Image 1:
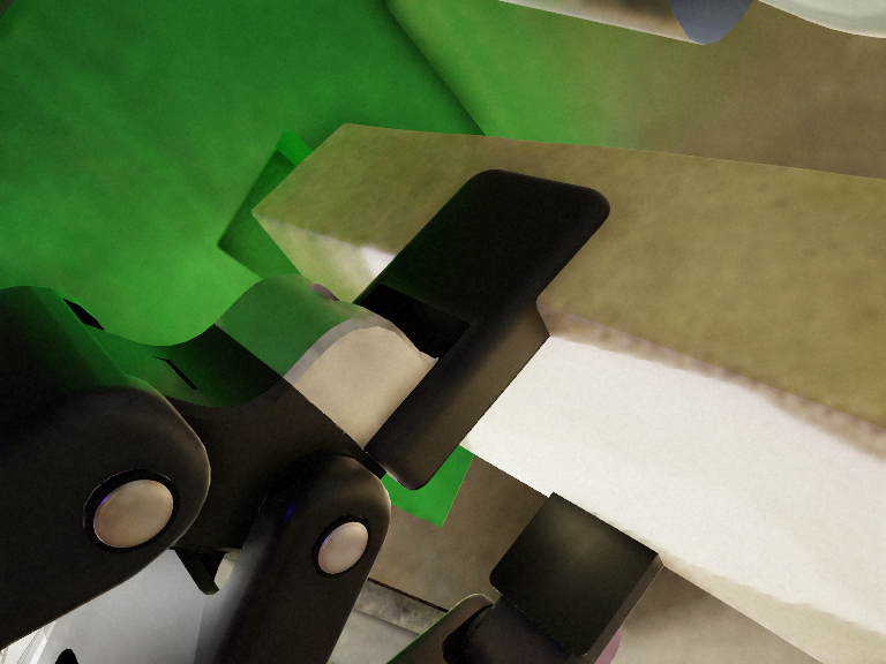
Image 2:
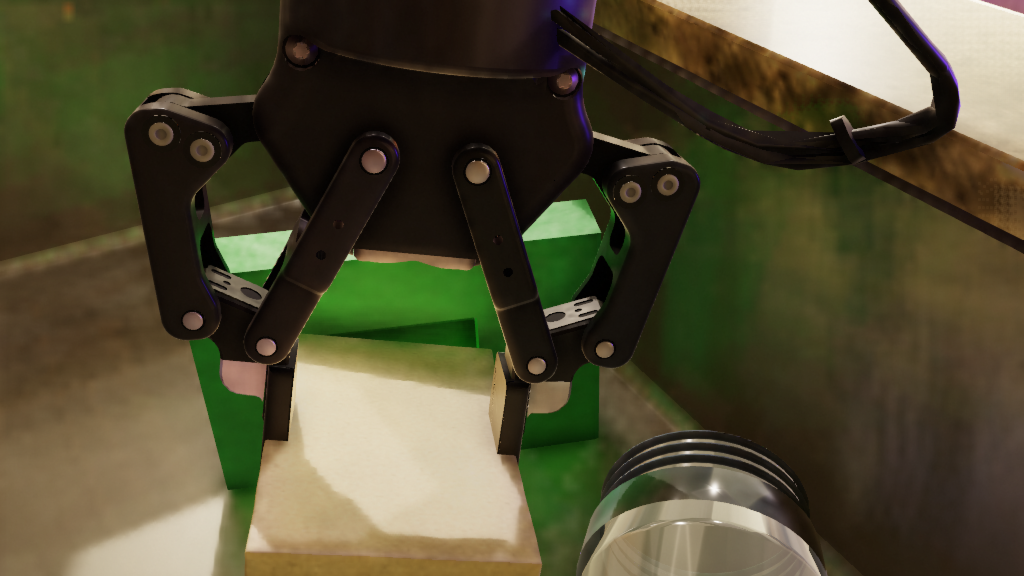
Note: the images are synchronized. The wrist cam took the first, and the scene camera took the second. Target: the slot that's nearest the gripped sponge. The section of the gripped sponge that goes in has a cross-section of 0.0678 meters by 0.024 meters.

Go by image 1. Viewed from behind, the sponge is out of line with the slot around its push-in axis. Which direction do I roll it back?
Counterclockwise
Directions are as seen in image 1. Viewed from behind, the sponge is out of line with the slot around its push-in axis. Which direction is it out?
Clockwise
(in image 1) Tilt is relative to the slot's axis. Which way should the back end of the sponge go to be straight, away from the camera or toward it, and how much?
Away from the camera, 2 degrees.
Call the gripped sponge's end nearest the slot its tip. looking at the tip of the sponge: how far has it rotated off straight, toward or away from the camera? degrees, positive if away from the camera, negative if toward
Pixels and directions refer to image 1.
+2°
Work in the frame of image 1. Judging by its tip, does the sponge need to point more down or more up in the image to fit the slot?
down
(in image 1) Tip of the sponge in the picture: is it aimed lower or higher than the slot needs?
higher
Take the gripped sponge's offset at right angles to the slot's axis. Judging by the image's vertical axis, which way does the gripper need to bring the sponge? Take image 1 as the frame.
Up
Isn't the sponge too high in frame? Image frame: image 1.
No
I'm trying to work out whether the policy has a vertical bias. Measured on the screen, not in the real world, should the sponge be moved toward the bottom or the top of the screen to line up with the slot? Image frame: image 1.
Top
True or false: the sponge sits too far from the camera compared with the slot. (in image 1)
False
